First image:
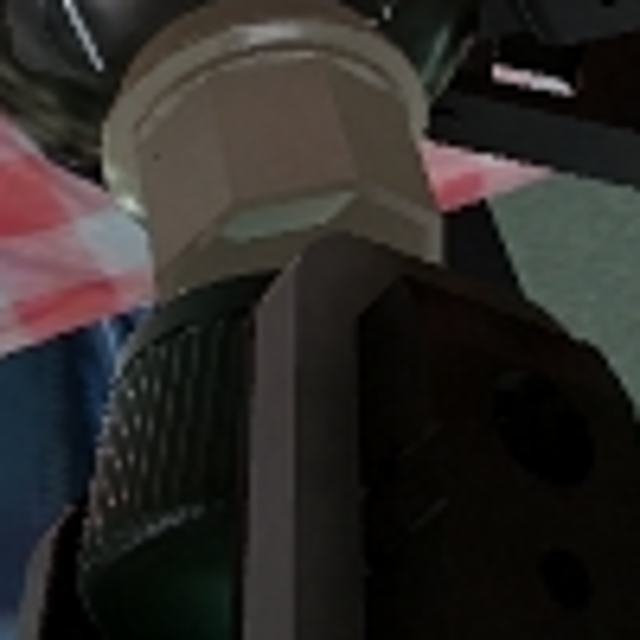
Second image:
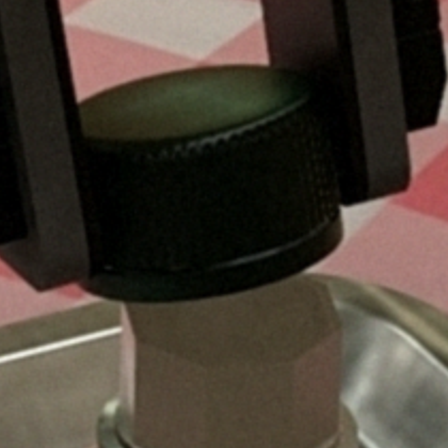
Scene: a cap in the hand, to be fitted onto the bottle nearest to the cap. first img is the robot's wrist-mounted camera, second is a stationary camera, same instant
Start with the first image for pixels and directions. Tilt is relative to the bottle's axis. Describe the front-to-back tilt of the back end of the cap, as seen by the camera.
Leaning toward the camera

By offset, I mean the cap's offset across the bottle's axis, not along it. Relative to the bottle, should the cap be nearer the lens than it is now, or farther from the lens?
Nearer

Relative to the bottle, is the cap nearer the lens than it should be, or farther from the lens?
Farther

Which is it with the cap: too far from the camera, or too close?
Too far from the camera, 3.0 mm.

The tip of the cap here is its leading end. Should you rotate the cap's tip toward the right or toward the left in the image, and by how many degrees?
Toward the left, 15°

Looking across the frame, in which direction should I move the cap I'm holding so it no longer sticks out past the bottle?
To the right.

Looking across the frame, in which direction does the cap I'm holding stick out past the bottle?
To the left.
